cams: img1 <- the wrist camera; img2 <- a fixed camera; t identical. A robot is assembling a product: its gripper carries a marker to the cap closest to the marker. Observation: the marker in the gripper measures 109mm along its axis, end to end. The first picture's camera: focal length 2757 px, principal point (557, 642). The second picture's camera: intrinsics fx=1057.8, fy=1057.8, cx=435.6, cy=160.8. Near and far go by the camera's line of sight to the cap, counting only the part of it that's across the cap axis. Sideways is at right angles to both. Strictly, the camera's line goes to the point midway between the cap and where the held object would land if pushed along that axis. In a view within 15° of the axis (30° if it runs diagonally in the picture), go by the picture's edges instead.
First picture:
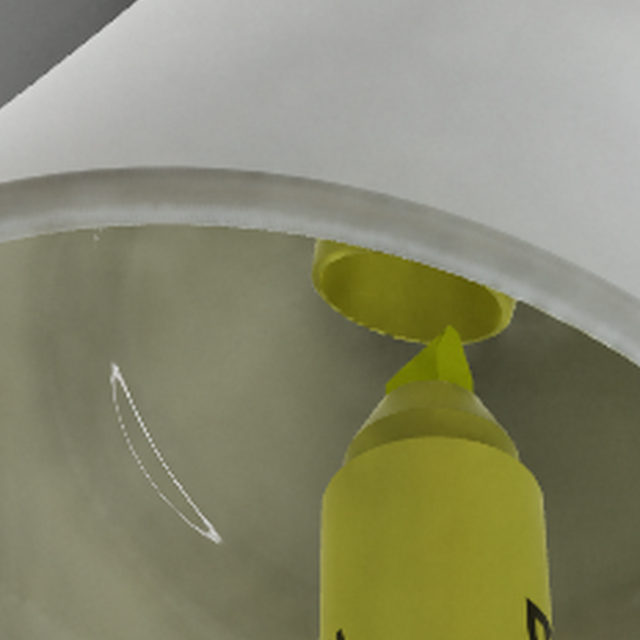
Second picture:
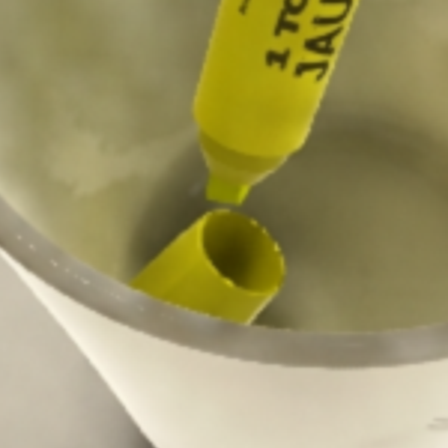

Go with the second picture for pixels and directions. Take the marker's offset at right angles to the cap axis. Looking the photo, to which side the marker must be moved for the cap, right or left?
Right
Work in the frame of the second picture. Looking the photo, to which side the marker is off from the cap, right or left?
Left
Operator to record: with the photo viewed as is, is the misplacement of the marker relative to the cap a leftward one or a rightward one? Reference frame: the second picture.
Leftward
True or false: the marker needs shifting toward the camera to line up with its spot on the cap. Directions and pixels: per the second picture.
False
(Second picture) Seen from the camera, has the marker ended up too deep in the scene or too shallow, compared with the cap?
Too shallow
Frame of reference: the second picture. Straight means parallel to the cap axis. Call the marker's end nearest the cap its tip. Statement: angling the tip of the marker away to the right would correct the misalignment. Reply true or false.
false
